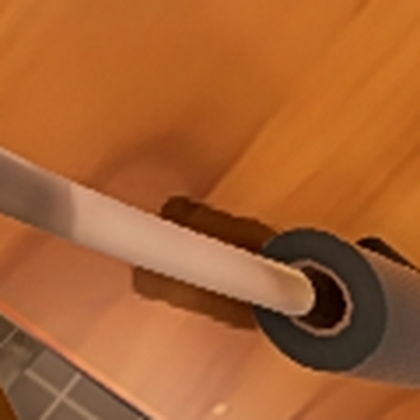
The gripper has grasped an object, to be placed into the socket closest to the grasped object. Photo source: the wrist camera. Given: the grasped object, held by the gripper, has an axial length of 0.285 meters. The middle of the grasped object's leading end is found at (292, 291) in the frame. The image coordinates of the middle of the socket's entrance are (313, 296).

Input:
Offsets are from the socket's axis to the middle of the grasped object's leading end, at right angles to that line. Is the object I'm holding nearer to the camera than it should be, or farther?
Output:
It's farther than it should be.
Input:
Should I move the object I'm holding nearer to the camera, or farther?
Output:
I should move it nearer.
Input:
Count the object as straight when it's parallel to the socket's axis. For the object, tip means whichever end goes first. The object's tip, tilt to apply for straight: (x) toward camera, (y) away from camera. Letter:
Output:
y
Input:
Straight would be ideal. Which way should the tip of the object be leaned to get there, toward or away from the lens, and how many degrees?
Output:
Away from the lens, 4°
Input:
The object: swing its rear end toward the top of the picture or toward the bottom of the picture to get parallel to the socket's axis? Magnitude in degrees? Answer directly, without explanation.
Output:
0°
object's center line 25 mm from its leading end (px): (227, 269)
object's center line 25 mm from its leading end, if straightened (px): (235, 273)
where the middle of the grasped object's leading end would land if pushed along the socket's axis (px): (302, 294)
